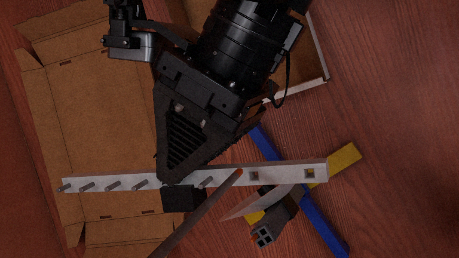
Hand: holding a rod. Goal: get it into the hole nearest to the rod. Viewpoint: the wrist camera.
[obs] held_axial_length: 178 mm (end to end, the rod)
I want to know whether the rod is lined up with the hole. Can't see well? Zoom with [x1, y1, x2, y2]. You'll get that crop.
[200, 110, 300, 210]
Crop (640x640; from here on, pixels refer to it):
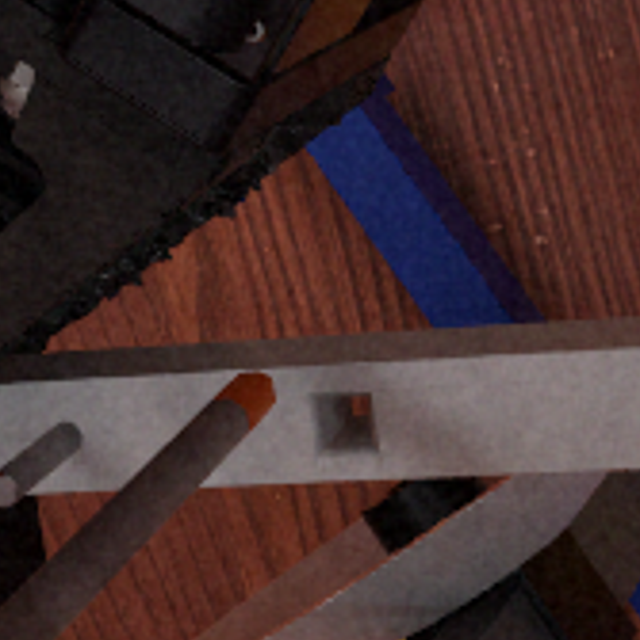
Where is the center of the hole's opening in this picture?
(343, 424)
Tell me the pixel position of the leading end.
(262, 383)
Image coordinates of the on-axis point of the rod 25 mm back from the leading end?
(193, 454)
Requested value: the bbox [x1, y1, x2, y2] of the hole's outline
[313, 395, 374, 452]
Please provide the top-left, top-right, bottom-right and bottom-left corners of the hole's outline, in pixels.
(313, 398), (366, 395), (374, 449), (320, 452)
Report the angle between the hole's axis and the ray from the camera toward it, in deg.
22°
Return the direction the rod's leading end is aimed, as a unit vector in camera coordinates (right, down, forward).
[0.30, -0.19, 0.93]
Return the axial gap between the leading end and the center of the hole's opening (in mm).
14.6 mm
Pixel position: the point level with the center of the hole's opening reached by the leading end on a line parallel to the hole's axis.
(300, 350)
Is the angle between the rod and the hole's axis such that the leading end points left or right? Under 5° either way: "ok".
ok
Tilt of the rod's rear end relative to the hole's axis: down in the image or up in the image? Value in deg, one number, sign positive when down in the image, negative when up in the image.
1
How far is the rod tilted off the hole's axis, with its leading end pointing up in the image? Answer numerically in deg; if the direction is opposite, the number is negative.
1
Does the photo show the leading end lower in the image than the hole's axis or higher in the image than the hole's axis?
higher
